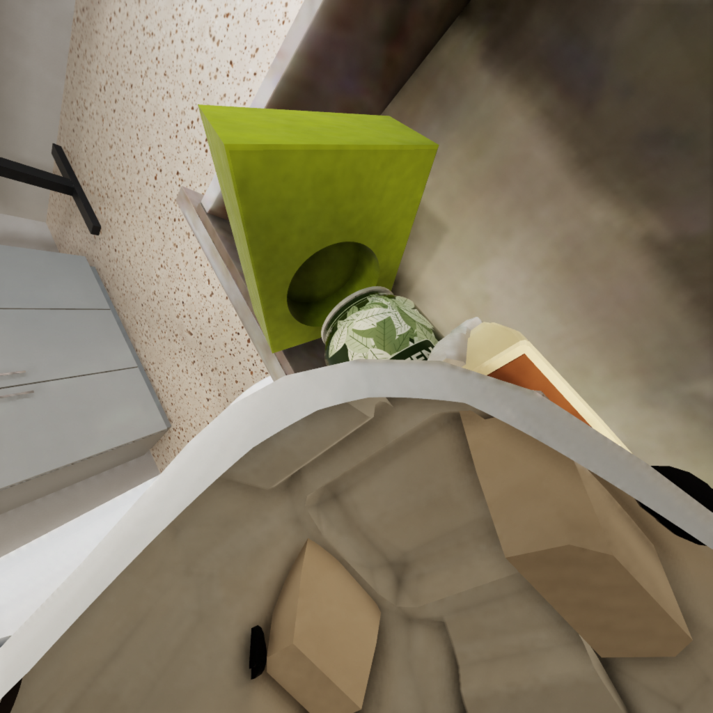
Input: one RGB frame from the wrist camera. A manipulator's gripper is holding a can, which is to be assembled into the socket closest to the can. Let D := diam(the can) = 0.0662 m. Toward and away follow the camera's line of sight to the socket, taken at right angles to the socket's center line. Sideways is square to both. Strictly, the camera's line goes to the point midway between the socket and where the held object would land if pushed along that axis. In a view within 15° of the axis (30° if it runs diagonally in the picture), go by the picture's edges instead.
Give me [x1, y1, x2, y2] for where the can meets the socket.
[210, 180, 420, 390]
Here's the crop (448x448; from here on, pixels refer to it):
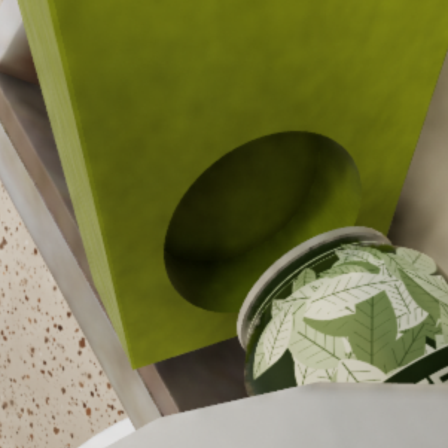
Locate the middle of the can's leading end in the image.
[316, 297]
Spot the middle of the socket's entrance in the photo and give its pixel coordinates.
[269, 234]
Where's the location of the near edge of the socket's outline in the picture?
[216, 160]
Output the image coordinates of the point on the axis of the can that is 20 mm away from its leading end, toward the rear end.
[350, 345]
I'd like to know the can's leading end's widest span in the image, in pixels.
180
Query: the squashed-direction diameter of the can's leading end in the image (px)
96
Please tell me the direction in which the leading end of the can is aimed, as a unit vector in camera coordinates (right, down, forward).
[-0.49, -0.76, 0.42]
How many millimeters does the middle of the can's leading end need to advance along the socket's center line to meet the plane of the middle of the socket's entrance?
27.5 mm
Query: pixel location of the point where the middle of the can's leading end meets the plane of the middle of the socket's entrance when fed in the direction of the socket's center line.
[276, 240]
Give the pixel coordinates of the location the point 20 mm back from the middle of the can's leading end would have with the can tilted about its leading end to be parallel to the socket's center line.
[350, 344]
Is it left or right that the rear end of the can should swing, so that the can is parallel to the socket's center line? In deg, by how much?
0°
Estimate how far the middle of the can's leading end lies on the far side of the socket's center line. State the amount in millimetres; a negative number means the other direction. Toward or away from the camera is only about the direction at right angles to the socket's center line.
+4.2
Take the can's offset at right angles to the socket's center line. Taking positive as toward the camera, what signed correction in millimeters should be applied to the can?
+4.2 mm
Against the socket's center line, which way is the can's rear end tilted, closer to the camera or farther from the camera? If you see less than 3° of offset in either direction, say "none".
none
